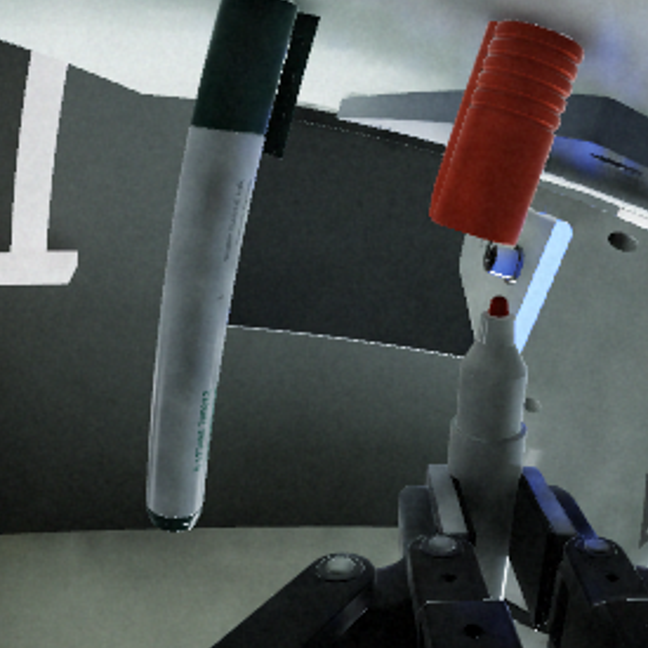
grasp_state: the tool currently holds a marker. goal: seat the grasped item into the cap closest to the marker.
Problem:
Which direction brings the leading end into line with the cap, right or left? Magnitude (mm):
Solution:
8.7 mm left
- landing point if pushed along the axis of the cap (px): (517, 243)
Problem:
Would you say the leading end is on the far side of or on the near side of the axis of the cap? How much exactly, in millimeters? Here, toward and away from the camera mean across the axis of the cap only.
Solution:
Can't tell exactly from this view: somewhere between 5.0 mm to the near side and 16.0 mm to the far side. A closer look or another angle would help.
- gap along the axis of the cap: 11.7 mm
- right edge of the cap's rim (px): (511, 243)
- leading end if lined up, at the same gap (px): (456, 286)
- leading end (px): (499, 296)
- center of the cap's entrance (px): (473, 231)
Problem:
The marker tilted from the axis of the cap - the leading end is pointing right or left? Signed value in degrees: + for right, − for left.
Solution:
-13
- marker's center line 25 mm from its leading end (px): (490, 404)
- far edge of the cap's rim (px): (476, 229)
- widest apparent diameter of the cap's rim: 77 px
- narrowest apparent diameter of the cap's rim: 6 px
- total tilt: 14°
